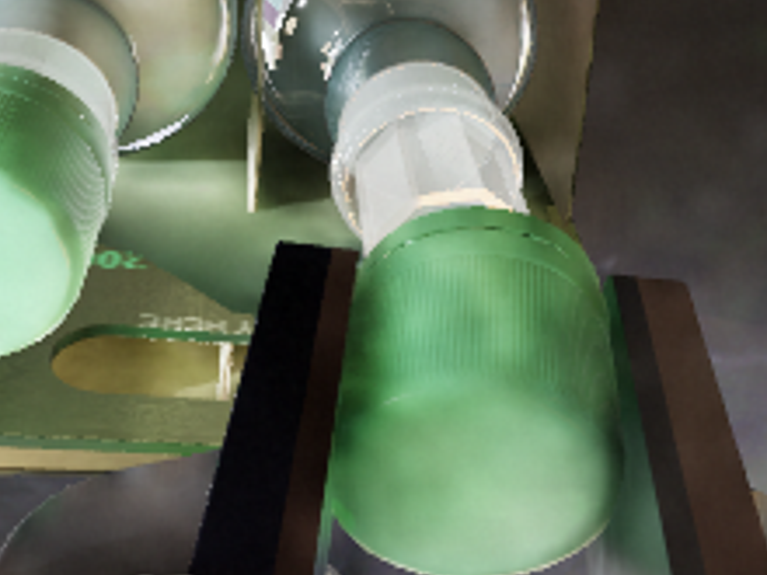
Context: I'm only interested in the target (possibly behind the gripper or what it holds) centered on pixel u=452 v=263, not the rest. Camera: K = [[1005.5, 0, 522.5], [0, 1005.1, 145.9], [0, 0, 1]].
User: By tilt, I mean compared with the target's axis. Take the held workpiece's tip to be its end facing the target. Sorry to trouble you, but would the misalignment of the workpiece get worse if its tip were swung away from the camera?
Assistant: No
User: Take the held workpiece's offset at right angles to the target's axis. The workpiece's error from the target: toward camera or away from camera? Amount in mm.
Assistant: Toward camera, 5 mm.
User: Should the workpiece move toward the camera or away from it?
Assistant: away
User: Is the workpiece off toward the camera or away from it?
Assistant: toward
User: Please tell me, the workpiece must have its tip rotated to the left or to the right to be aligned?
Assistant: To the left.
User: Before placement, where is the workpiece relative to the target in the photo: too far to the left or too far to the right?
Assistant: It's too far to the right.
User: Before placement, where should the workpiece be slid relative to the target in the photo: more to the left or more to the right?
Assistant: It should be slid more to the left.
